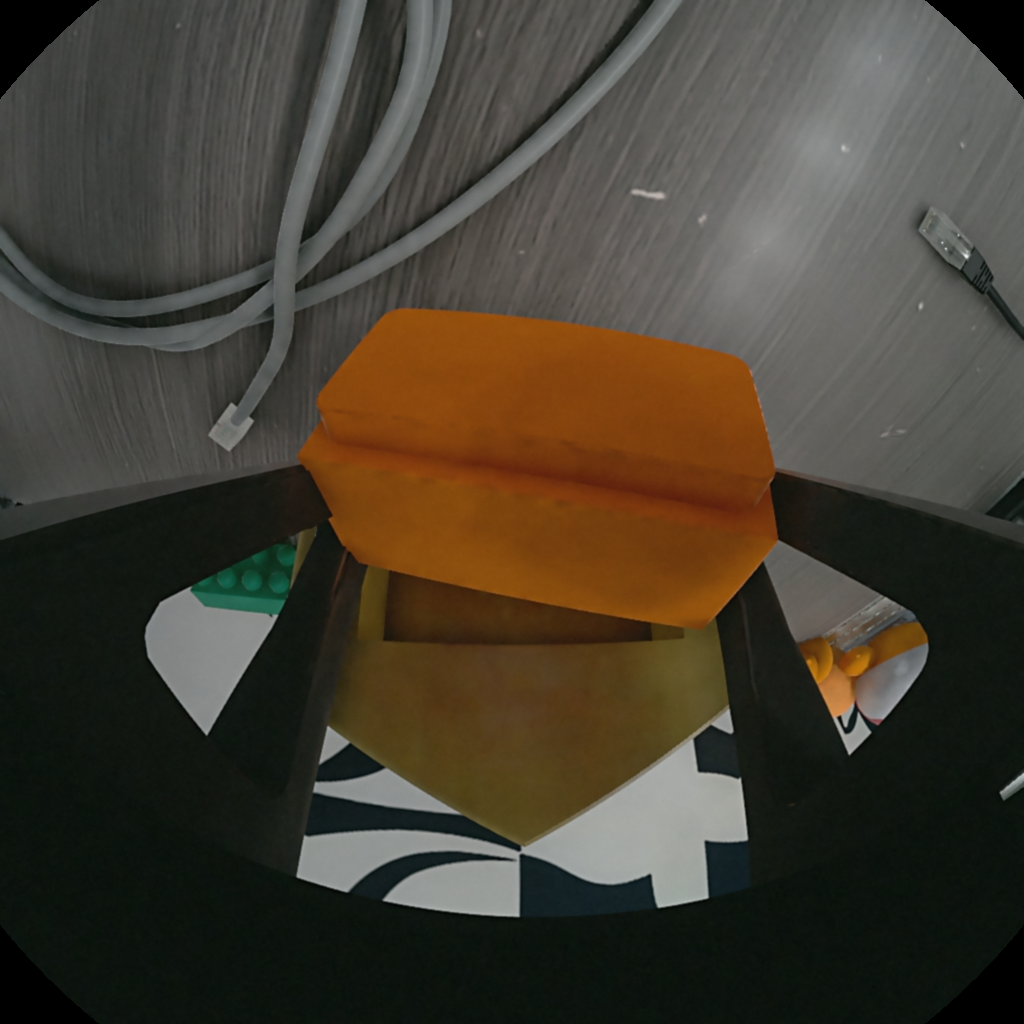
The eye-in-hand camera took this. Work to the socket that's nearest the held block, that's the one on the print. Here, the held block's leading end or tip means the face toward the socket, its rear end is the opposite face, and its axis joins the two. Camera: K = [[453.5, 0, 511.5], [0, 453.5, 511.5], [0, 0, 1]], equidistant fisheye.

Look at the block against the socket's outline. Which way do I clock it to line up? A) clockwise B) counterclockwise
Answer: B
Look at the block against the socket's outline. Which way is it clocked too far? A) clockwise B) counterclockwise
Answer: A
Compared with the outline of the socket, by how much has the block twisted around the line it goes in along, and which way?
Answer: Clockwise, 13.0°.
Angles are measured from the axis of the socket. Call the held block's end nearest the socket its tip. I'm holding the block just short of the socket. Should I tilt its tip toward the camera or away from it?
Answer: Away from the camera.
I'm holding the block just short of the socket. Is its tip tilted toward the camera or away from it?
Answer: Toward the camera.
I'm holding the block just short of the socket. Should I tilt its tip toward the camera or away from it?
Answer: Away from the camera.
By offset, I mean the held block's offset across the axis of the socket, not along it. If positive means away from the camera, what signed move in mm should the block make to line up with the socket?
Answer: -4.1 mm
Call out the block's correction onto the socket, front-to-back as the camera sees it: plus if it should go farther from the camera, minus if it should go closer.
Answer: -4.1 mm
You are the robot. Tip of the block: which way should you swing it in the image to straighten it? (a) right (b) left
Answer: b
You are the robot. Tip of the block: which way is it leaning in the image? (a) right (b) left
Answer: a
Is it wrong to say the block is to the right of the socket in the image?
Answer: No
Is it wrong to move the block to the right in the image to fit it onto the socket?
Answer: Yes
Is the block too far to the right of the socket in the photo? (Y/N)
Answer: Y
